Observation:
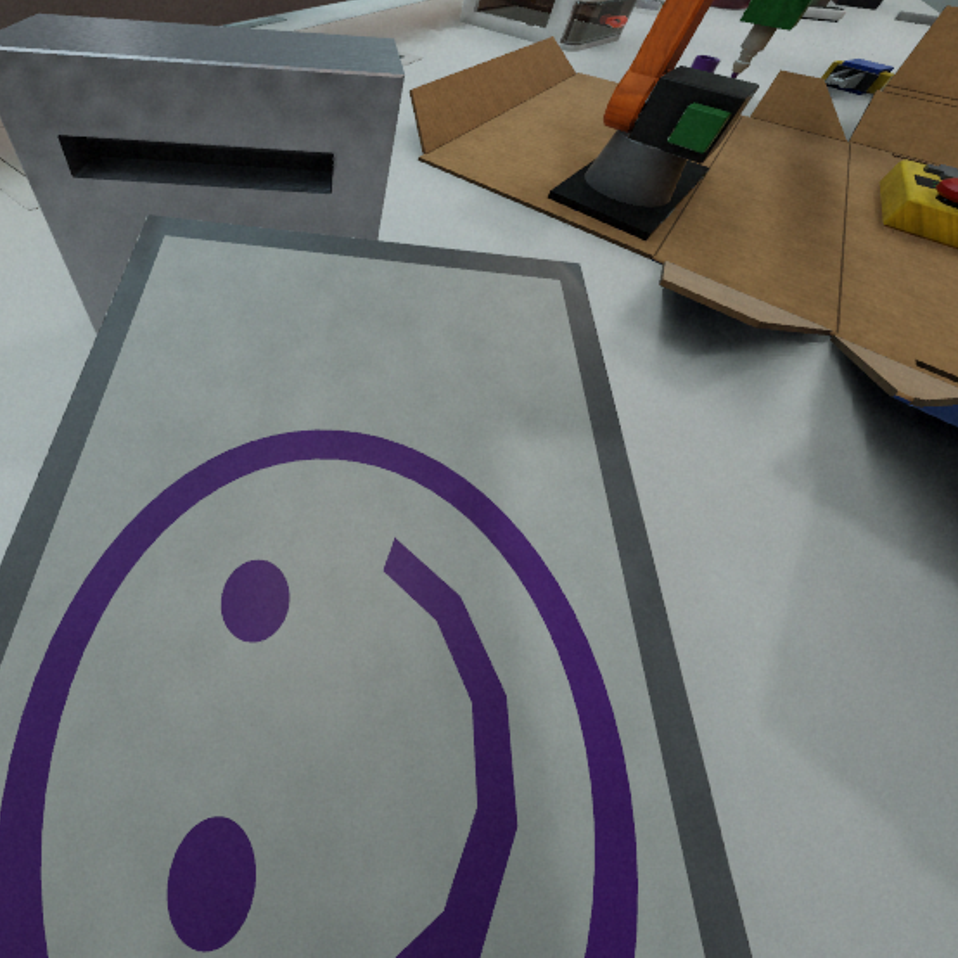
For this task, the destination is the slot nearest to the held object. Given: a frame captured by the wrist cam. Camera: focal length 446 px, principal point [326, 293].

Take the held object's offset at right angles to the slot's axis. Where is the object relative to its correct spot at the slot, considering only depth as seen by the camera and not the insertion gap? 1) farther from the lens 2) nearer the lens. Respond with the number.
2
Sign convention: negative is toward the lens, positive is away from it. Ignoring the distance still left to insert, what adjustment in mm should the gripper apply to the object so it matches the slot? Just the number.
20.0
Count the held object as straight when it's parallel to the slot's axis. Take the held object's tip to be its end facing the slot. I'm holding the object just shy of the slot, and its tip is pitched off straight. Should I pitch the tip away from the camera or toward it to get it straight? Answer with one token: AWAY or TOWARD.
AWAY
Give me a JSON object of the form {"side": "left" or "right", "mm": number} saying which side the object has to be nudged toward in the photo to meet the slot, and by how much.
{"side": "left", "mm": 31.2}
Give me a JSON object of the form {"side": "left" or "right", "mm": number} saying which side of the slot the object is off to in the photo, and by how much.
{"side": "right", "mm": 31.2}
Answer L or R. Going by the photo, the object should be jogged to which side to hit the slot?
L
